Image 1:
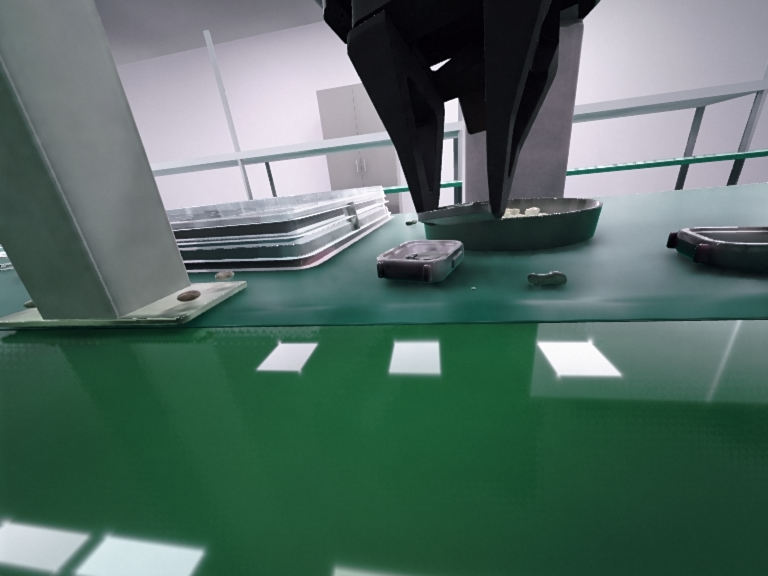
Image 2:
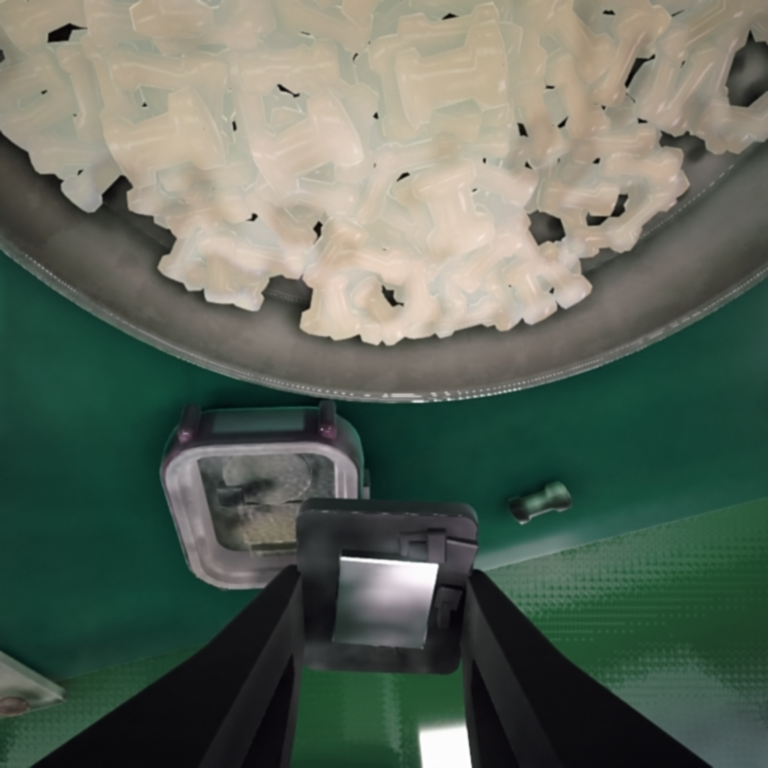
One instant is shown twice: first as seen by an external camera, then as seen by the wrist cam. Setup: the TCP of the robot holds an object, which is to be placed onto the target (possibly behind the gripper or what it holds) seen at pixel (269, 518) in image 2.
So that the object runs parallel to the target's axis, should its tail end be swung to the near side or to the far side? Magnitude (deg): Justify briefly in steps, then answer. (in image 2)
If it were straight, the object would be seen about 59° from end-on
It's seen about 46° from end-on
Its tail end leans 59 - 46 = 13° to the near side, so its leading end points to the far side
=> far side, 13°
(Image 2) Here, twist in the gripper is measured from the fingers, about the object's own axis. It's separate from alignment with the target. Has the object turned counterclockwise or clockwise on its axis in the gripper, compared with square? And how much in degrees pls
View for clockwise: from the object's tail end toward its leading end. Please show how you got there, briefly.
Across its leading end, its midline runs from (300, 582) to (466, 588)
Square in the fingers, that would run from (300, 583) to (466, 587)
So it's rolled about 1° clockwise
=> clockwise, 1°
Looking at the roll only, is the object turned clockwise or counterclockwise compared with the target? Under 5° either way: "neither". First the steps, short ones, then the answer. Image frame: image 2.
Across its leading end, its midline runs from (300, 582) to (466, 588)
Matched to the target, that would run from (300, 582) to (466, 587)
So it's rolled about 1° clockwise
=> neither
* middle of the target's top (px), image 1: (421, 251)
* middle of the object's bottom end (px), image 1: (462, 219)
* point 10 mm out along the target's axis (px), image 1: (420, 232)
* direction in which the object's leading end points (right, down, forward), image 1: [0.07, 0.99, 0.12]
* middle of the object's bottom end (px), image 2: (383, 585)
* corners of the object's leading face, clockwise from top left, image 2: (297, 495), (478, 502), (456, 660), (303, 655)
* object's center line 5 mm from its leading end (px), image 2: (383, 607)
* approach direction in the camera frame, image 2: [-0.08, -0.66, 0.75]
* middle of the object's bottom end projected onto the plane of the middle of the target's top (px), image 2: (377, 513)
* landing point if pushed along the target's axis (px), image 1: (462, 253)
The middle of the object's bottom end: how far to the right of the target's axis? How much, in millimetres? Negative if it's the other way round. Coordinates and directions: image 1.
19.5
